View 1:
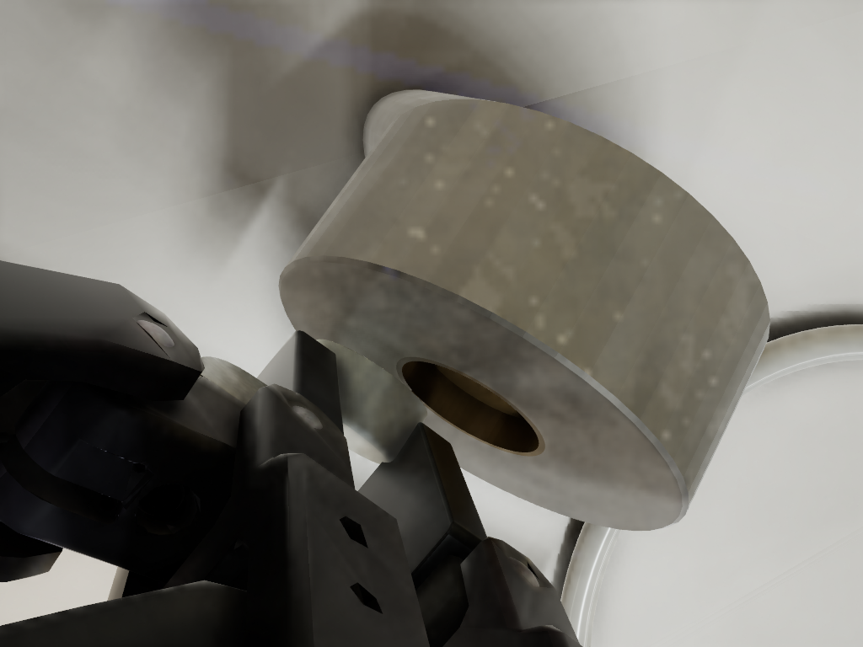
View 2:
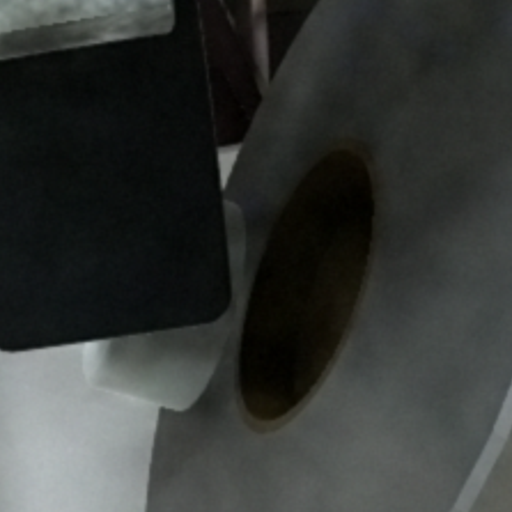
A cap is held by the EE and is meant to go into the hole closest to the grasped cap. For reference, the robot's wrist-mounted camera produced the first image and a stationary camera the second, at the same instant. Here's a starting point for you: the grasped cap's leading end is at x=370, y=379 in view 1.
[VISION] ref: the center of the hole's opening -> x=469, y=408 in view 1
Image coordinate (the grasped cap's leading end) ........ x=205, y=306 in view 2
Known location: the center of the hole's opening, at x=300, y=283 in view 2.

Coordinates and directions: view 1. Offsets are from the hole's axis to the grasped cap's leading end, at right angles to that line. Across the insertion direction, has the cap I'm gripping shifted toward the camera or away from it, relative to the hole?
It has shifted away from the camera.
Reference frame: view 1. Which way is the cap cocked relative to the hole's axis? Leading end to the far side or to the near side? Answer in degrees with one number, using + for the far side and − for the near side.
-3
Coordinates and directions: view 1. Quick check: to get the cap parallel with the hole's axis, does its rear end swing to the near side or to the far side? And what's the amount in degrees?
Near side, 3°
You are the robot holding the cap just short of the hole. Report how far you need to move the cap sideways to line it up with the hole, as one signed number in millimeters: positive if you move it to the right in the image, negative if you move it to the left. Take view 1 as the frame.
+15.7 mm
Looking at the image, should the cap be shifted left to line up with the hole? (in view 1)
No
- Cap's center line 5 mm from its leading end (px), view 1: x=353, y=404
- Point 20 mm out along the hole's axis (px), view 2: x=85, y=208
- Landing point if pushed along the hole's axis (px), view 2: x=231, y=315
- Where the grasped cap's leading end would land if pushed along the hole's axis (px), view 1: x=380, y=364
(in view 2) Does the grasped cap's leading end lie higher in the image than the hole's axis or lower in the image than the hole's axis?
Lower
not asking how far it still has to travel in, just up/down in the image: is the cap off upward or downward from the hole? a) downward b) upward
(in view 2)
a
